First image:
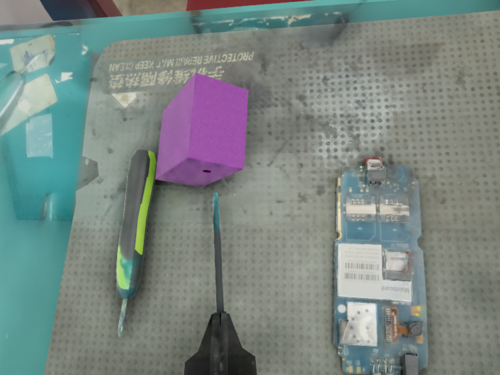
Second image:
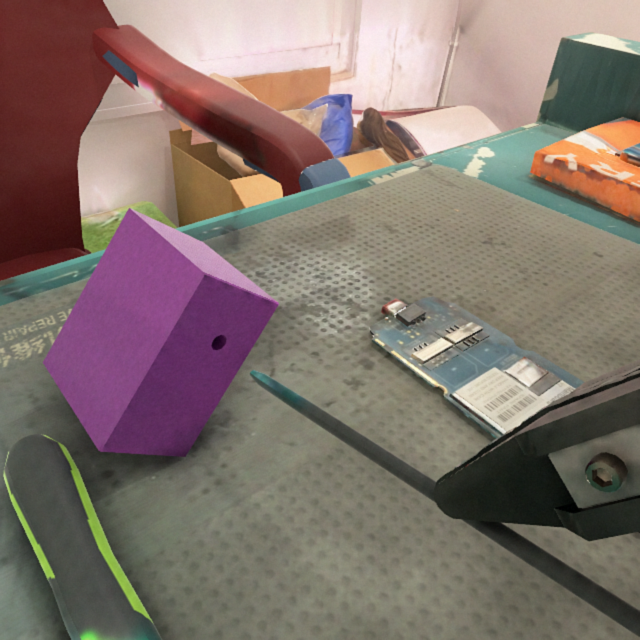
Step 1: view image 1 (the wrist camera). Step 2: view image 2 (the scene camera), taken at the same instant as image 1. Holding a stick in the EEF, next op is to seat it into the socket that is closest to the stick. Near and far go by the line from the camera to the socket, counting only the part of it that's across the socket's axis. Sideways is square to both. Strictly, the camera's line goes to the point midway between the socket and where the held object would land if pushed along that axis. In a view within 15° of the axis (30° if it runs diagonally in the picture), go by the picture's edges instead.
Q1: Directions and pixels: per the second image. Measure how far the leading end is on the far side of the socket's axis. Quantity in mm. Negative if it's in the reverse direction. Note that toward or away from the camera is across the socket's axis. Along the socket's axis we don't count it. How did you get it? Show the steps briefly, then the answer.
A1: The second image: leading end at (252, 373), socket at (219, 342)
The first image: leading end at (215, 192), socket at (206, 171)
Let g be the gap along the axis, d the offset away from the second image's camera, and s the offset downward in the second image
s ≈ -0.4 mm
In the second image it looks 12.6 mm out along the axis: 0.73 g + 0.68 d = 12.6
In the first image it looks 5.6 mm across the axis (right is positive): 0.74 d - 0.67 s = 5.6
Solving: g = 10.5 mm, d = 7.2 mm
Answer: 7.2
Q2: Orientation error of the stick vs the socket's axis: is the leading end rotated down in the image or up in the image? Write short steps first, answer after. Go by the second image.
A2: Leading end at (252, 373)
50 mm back along its center line: (395, 465)
If it were straight, that would be at (374, 492)
The difference has a component of 33.6 px up in the image
At about 4.38 px/mm, that's 33.6 / 4.38 = 7.7 mm
Its rear end leans asin(7.7 / 50) = 9° that way, so its leading end points down in the image
Answer: Down
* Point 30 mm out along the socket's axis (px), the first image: (202, 226)
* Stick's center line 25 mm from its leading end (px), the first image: (217, 238)
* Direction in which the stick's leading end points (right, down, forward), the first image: [-0.07, -0.95, 0.32]
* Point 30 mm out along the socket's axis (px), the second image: (281, 403)
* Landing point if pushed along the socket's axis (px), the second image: (232, 353)
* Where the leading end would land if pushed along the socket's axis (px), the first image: (216, 174)
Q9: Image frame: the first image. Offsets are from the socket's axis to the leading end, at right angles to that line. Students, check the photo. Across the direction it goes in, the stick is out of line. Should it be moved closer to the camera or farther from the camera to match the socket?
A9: Closer
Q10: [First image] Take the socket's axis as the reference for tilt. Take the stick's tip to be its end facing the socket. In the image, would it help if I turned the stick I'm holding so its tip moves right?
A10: Yes
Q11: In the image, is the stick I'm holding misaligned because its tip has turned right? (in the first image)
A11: No
